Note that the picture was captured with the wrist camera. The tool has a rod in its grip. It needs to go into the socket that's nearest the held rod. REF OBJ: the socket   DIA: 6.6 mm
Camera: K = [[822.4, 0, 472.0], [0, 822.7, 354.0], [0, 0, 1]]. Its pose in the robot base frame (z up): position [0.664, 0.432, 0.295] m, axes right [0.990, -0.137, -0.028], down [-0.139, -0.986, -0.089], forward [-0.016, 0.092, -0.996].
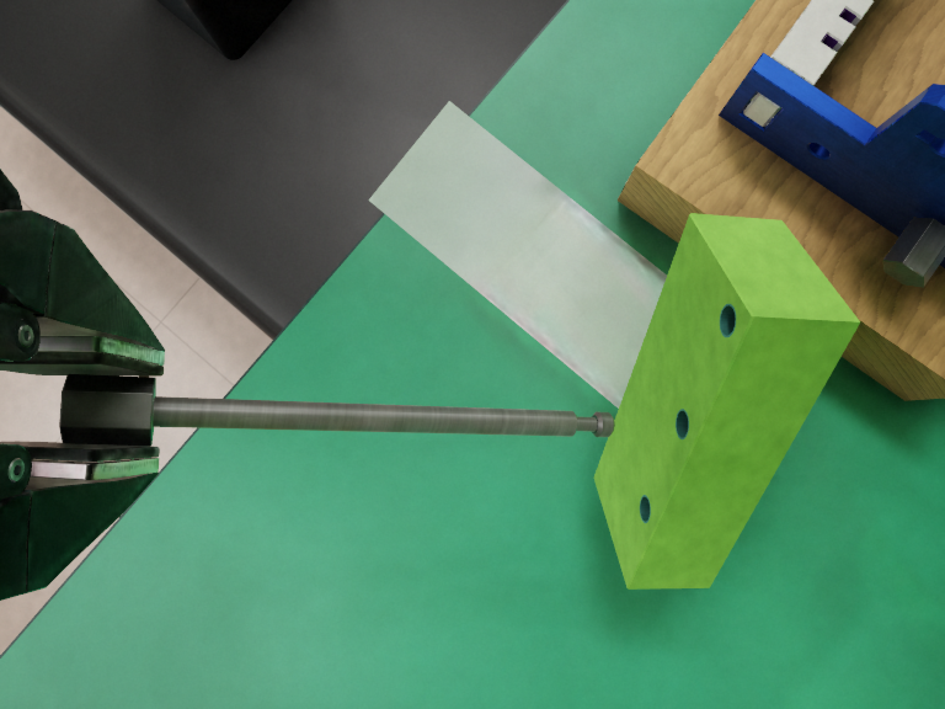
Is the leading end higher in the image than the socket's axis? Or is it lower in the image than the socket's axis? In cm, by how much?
lower, 0.06 cm
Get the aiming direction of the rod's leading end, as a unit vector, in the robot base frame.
[0.92, -0.15, -0.35]
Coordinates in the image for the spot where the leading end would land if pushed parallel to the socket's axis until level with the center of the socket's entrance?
(684, 426)
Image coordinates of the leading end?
(610, 424)
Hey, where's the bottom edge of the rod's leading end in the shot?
(610, 437)
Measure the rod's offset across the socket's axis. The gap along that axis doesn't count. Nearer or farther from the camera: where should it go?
farther
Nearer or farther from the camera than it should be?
nearer
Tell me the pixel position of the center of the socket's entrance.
(682, 424)
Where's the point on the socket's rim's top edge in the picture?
(682, 410)
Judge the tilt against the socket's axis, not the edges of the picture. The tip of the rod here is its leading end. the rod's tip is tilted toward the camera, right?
no
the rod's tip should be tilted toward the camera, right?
yes
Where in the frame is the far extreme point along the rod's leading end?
(604, 424)
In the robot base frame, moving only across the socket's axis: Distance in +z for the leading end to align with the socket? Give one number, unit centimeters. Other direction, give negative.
-0.15
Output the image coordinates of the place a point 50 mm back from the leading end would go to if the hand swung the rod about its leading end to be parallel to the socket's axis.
(400, 419)
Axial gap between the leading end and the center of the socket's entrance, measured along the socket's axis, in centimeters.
1.90 cm
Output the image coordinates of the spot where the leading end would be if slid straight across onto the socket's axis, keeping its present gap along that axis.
(608, 422)
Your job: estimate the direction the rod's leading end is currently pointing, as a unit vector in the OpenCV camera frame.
[0.95, 0.05, 0.32]
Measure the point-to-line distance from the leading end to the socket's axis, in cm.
0.16 cm
